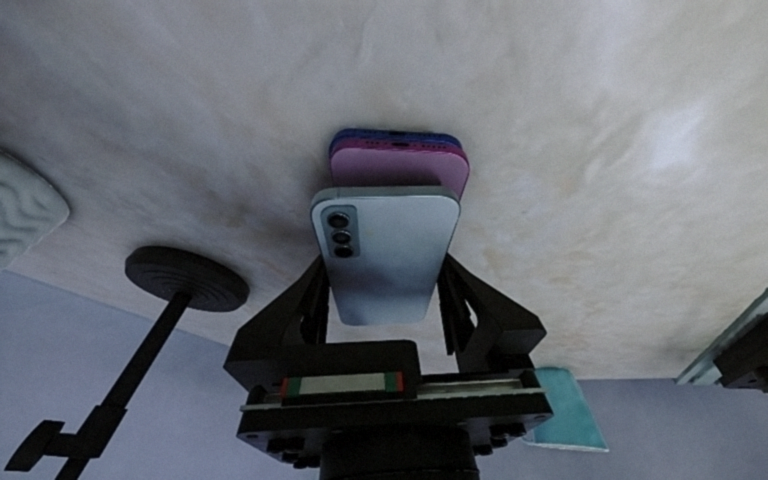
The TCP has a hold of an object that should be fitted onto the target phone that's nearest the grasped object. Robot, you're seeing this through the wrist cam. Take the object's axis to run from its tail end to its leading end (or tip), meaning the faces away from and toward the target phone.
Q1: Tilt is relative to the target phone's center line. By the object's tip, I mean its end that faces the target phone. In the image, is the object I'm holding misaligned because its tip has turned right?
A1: No
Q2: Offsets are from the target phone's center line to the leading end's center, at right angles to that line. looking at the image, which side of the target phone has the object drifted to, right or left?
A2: left
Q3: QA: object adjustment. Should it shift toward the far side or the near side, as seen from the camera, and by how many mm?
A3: Near side, 8.4 mm
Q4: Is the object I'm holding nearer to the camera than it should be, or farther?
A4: It's farther than it should be.
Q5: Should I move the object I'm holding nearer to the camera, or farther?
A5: I should move it nearer.
